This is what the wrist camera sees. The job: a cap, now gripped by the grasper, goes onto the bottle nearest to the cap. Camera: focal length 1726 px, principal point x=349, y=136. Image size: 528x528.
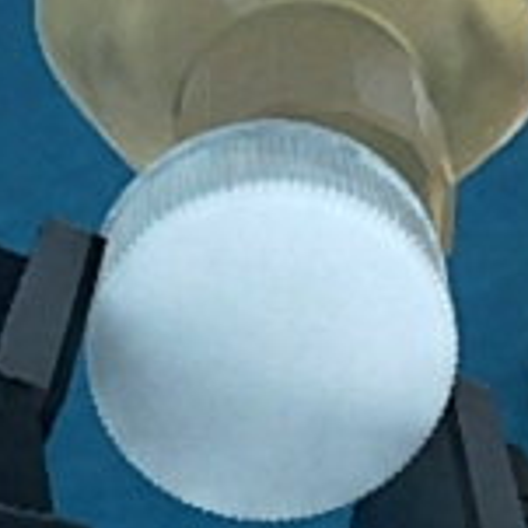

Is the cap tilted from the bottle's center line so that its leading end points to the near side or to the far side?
Far side
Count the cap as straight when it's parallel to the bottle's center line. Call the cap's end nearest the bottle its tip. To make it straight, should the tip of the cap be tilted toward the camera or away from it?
The tip should be tilted 15.3° toward the camera.
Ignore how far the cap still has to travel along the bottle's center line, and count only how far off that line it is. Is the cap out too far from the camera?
Yes
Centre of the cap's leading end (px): x=268, y=290
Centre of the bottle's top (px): x=314, y=222
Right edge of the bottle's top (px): x=457, y=213
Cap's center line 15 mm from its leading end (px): x=271, y=345
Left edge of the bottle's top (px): x=170, y=232
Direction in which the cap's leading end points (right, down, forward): [-0.06, -0.28, 0.96]
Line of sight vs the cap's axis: 21.2°
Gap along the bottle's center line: 10.7 mm
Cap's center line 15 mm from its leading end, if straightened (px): x=272, y=380
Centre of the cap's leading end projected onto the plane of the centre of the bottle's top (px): x=266, y=233
